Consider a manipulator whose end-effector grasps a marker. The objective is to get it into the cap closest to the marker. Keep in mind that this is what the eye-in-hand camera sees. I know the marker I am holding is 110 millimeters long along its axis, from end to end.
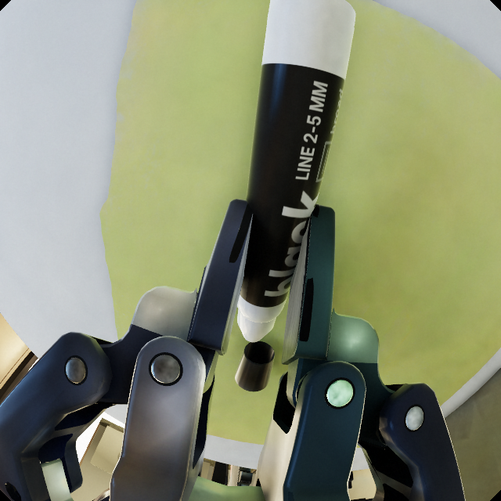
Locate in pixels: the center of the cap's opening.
[259, 352]

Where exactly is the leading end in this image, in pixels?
[252, 334]

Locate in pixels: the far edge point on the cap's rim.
[262, 341]

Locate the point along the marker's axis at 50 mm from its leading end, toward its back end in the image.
[274, 233]

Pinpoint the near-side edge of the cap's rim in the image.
[256, 363]

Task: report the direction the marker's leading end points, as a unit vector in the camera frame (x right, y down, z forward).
[-0.12, 0.80, 0.59]

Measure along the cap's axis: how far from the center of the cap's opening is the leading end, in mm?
17.8 mm

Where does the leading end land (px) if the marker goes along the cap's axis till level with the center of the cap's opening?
[246, 359]

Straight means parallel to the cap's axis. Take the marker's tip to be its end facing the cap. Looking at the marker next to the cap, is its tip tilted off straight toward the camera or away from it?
Its tip is tilted off away from the camera.

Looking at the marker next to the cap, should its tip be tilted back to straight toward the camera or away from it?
Its tip should be tilted back toward the camera.

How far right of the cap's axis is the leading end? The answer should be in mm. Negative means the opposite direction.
-5.0

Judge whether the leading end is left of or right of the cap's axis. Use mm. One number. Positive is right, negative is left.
-5.0

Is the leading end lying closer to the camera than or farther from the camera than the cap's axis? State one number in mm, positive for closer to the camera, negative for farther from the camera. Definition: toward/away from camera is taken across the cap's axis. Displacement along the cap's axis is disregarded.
6.3

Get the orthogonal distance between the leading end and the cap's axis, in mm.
8.1 mm

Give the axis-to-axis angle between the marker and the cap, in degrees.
10 degrees
